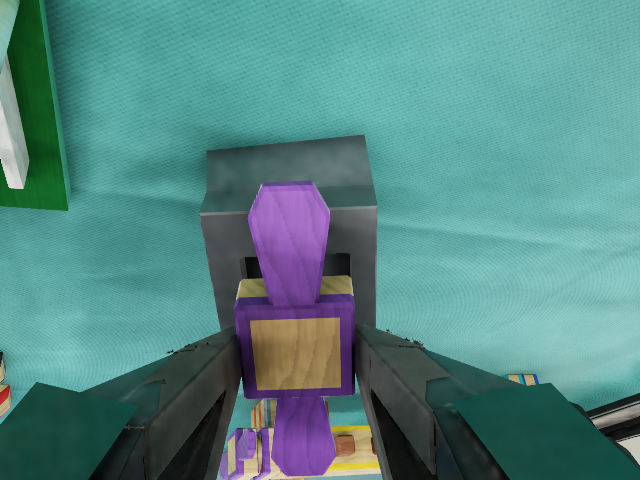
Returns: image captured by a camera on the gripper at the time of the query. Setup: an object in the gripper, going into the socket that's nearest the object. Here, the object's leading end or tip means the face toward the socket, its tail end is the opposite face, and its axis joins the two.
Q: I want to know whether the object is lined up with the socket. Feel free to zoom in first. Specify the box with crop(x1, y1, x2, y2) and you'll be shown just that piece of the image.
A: crop(170, 150, 420, 400)
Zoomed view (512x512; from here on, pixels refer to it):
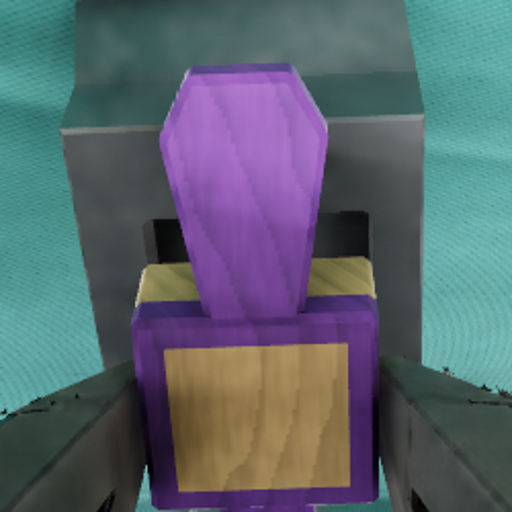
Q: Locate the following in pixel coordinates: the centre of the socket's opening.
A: (263,305)
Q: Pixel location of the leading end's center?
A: (262,351)
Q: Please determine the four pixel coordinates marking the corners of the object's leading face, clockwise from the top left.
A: (142,260), (371,252), (372,434), (162,441)
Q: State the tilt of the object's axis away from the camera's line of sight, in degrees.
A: 34.7
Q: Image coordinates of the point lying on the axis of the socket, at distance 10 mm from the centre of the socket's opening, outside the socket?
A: (261,346)
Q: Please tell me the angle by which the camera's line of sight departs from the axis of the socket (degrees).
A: 38.6
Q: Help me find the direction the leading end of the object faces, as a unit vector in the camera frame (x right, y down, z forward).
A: [-0.02, -0.44, 0.90]
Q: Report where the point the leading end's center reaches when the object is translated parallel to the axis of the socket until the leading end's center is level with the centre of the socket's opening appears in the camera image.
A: (265,275)
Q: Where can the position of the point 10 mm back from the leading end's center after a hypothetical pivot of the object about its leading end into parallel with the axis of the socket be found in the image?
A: (260,399)
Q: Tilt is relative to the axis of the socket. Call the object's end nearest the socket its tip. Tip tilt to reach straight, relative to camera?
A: 6.1° toward the camera.
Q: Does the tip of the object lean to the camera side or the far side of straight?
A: It leans to the far side, by 6.1°.
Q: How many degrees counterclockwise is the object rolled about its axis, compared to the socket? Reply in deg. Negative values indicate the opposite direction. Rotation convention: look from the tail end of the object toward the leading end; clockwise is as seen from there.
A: -0.7
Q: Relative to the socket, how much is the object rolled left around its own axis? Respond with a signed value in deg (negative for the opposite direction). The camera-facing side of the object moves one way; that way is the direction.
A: -0.7
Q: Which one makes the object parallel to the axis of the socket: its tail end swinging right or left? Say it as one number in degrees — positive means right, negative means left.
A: -0.2
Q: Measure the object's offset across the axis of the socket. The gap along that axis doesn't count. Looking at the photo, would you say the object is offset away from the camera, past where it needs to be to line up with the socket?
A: No
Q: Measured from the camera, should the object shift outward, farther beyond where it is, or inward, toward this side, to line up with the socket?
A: Outward
